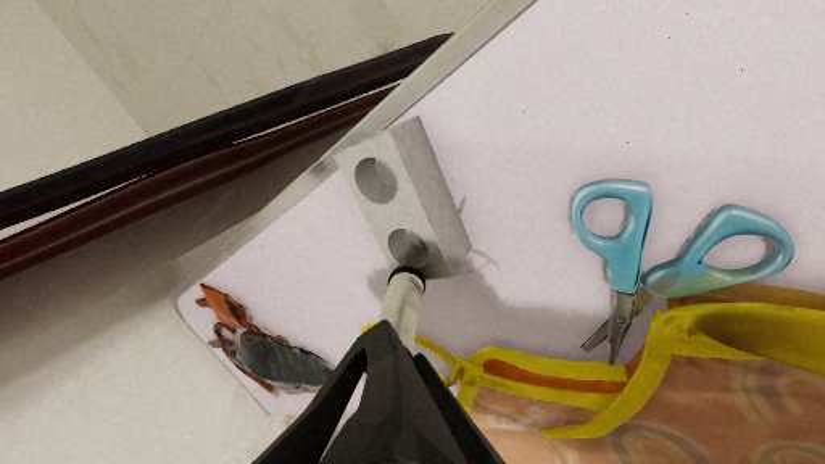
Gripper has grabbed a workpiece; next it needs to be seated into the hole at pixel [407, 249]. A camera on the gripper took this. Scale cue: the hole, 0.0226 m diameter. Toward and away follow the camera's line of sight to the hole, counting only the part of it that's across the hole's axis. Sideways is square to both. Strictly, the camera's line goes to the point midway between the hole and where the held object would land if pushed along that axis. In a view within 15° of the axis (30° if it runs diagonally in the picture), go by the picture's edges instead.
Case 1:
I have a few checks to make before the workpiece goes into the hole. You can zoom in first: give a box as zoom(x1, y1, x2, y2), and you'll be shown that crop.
zoom(320, 190, 510, 380)
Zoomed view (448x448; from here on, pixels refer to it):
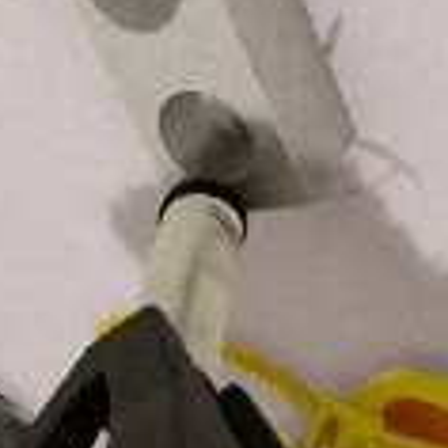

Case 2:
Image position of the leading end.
[205, 213]

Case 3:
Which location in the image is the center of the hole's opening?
[205, 138]

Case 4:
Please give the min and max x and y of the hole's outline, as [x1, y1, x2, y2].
[158, 90, 254, 184]

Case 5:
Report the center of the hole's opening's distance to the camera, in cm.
16.9 cm

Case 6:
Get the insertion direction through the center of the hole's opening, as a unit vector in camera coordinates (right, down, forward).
[0.45, -0.49, 0.75]

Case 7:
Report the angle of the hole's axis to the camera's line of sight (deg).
44°

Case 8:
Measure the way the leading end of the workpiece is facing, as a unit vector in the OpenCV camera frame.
[0.12, -0.48, 0.87]

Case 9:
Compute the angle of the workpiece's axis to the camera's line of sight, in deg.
37°

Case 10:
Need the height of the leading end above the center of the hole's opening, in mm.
5.4 mm

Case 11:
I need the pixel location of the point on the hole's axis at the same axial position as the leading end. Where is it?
[192, 153]

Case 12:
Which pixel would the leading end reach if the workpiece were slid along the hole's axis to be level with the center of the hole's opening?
[216, 198]

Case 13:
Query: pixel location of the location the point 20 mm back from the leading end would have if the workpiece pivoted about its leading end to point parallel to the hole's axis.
[156, 275]

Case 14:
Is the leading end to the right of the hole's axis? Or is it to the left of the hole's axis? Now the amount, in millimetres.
right, 9.8 mm

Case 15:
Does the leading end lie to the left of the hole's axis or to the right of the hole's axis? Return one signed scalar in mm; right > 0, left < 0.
9.8

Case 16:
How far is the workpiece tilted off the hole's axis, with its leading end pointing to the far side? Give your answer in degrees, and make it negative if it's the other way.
14

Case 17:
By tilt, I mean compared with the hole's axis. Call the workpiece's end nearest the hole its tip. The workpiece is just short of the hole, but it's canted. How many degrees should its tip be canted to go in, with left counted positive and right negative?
-15°

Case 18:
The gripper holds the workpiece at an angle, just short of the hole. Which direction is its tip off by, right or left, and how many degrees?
Left, 15 degrees

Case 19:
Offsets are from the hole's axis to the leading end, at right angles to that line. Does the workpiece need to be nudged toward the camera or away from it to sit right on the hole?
Toward it
